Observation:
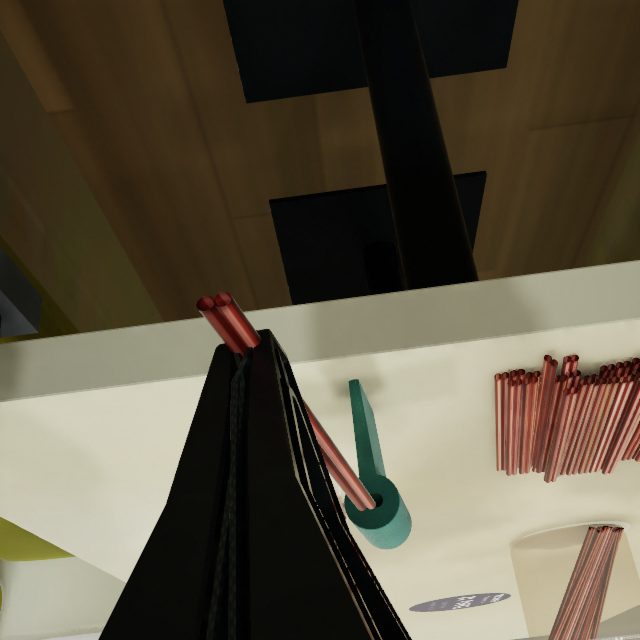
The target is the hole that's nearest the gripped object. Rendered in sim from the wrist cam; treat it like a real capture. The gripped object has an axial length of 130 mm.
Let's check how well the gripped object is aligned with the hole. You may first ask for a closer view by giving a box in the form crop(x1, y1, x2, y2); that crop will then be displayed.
crop(330, 460, 450, 580)
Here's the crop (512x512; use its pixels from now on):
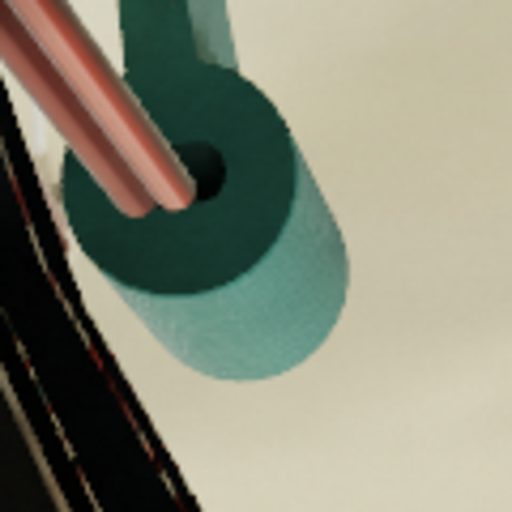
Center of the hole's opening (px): (177, 175)
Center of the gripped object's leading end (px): (155, 194)
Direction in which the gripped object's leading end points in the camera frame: [0.24, 0.46, 0.85]
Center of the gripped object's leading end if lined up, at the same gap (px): (110, 74)
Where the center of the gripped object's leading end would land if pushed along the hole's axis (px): (219, 284)
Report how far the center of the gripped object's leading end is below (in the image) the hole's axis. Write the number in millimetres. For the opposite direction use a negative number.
9
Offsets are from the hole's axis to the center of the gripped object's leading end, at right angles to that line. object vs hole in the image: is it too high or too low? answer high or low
low
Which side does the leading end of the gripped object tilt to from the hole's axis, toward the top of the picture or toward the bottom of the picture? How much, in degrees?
Down, 1 degree
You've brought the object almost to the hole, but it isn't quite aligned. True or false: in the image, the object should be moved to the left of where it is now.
True
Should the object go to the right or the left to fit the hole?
It should go to the left.
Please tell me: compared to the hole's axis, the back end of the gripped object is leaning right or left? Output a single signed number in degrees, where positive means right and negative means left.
-1
